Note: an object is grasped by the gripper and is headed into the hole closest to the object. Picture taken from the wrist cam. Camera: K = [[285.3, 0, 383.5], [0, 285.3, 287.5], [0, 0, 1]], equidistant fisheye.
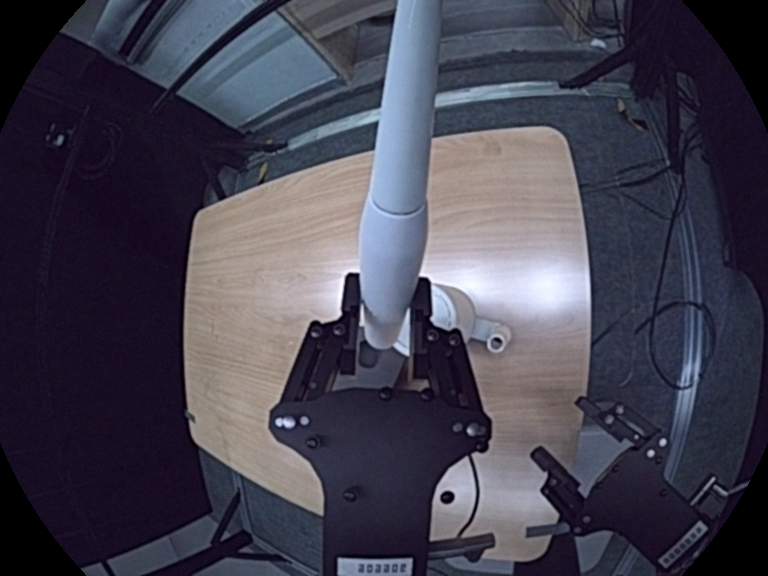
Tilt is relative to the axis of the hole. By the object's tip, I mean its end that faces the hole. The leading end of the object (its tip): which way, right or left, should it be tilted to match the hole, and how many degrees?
Left, 11°
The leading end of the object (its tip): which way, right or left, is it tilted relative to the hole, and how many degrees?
Right, 11°
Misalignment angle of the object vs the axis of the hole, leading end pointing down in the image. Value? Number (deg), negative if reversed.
+1
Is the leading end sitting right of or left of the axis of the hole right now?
Left
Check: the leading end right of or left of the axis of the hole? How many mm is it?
Left, 6.3 mm
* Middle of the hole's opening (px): [367, 353]
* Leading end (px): [382, 333]
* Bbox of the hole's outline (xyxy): [353, 339, 381, 368]
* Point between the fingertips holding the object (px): [387, 280]
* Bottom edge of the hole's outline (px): [367, 368]
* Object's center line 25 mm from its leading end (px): [383, 323]
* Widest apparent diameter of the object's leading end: 33 px
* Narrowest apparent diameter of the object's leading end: 32 px
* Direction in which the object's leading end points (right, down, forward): [-0.03, 0.40, 0.92]
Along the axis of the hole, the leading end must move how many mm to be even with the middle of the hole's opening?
Can't tell exactly from nearly end-on: about 93 to 124 mm. A look from the side would help.
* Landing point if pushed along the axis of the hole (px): [361, 353]
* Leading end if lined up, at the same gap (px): [390, 334]
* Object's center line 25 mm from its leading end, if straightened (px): [390, 324]
